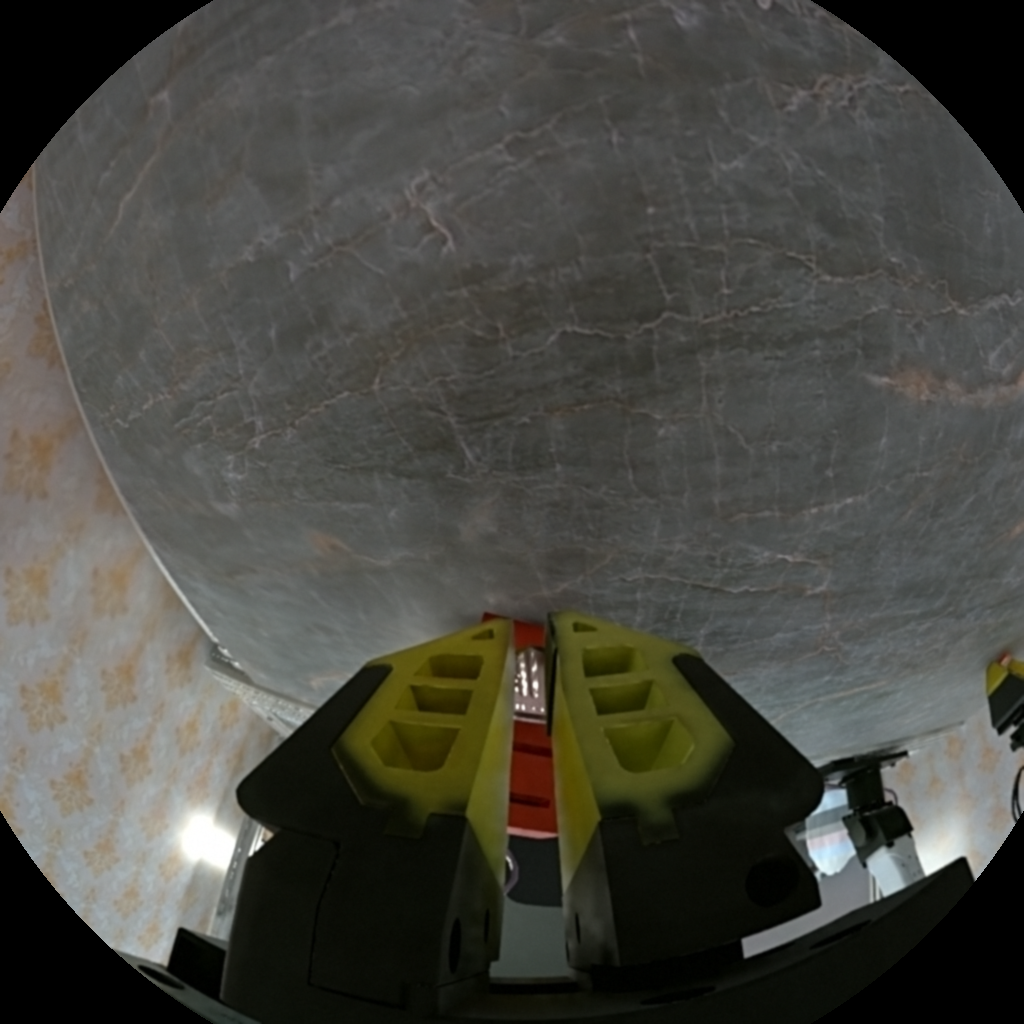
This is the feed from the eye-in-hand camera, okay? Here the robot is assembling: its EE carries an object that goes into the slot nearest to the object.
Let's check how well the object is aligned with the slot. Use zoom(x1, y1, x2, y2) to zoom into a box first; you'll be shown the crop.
zoom(400, 580, 660, 840)
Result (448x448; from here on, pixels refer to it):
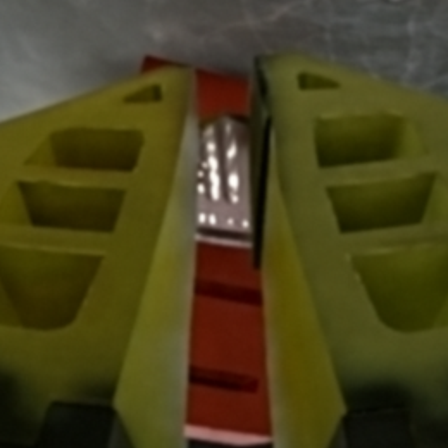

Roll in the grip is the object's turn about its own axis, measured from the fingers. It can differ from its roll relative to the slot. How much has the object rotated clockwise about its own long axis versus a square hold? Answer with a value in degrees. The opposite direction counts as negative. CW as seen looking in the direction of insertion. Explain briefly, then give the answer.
Across its leading end, its midline runs from (181, 233) to (281, 247)
Square in the fingers, that would run from (180, 242) to (281, 238)
So it's rolled about 10° clockwise
=> 10

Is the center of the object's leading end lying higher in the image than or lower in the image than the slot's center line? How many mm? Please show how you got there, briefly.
Leading end at (231, 241), slot at (211, 289)
Gap along the axis ≈ 24.7 mm
Pushed straight in, it lands at (203, 272)
Its miss has a component of 16.4 px up in the image
Scale that way ≈ 4.06 px/mm
Offset = 16.4 / 4.06 = 4.0 mm
=> 4.0 mm higher

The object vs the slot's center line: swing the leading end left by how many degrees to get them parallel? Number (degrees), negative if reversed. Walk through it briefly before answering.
Leading end at (231, 241)
50 mm back along its center line: (224, 118)
If it were straight, that would be at (320, 132)
The difference has a component of 91.6 px left
At about 6.86 px/mm, that's 91.6 / 6.86 = 13.4 mm
Its rear end leans asin(13.4 / 50) = 16° that way, so its leading end points right
=> 16

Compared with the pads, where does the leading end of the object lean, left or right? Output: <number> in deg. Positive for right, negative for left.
1

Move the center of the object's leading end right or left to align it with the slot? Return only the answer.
Right

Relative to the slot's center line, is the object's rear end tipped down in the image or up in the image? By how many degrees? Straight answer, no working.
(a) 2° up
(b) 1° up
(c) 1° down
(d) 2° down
a

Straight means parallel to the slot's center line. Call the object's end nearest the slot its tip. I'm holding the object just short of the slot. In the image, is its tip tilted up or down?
Down
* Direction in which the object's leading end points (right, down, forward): [0.06, 0.76, 0.65]
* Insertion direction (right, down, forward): [-0.21, 0.72, 0.67]
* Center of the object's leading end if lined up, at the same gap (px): (240, 260)
